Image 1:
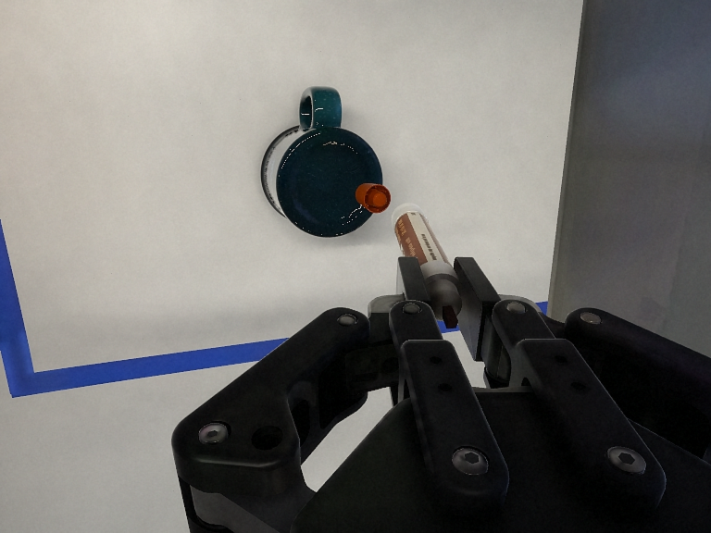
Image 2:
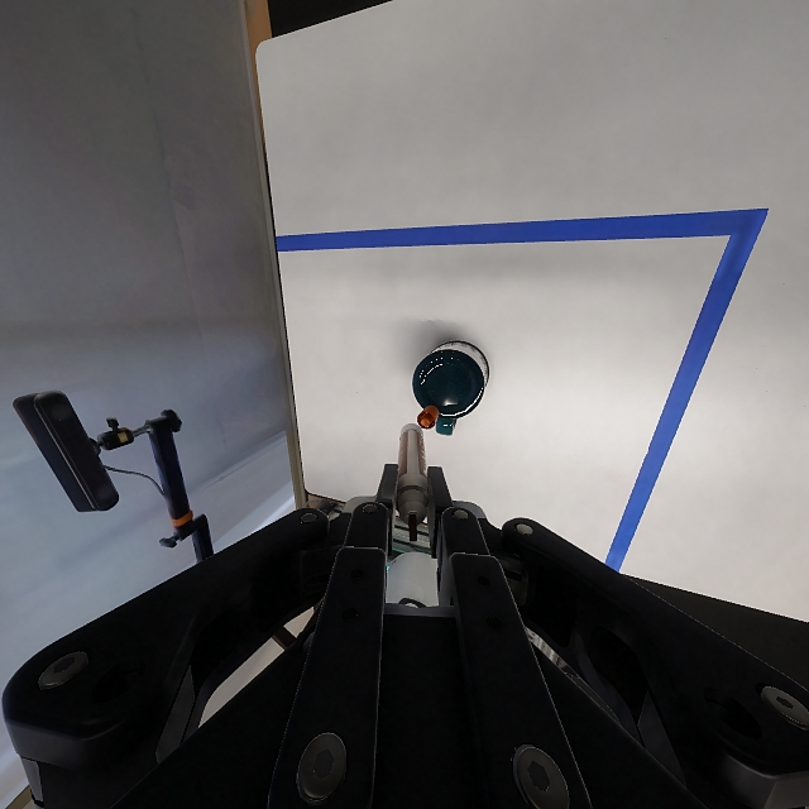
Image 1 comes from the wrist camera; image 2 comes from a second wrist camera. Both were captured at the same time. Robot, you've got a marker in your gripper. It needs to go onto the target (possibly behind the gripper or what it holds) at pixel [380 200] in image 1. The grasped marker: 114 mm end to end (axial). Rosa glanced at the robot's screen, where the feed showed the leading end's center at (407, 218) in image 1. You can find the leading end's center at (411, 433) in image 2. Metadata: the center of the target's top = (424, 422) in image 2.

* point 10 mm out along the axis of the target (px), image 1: (386, 202)
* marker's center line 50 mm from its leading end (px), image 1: (421, 251)
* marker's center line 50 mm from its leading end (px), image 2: (411, 461)
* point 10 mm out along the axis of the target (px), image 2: (422, 426)
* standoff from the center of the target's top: 37.3 mm
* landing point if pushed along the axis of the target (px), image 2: (423, 417)
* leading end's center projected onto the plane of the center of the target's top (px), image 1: (383, 208)

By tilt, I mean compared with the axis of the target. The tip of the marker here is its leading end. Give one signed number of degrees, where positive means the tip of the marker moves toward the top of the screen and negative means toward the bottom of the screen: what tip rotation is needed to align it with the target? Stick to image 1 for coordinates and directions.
-12

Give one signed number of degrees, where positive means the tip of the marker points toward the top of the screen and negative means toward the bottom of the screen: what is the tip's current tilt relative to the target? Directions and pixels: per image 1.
12

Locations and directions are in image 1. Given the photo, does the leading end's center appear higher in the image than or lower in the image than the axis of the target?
lower

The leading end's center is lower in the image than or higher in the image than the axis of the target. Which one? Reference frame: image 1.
lower

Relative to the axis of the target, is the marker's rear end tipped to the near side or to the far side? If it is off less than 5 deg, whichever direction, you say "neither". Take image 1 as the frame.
near side

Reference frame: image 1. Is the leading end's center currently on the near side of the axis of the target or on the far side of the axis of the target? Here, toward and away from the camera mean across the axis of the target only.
far side

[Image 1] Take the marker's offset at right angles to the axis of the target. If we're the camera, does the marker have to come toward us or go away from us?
toward us

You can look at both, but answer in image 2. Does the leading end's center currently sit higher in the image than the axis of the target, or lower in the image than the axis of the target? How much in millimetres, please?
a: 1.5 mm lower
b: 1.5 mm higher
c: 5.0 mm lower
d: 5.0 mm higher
d

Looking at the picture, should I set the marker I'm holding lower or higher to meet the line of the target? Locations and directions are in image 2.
lower

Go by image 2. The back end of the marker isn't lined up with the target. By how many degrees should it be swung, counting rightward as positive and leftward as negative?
-17°

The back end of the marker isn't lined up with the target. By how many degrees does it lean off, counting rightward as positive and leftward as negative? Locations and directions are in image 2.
+17°
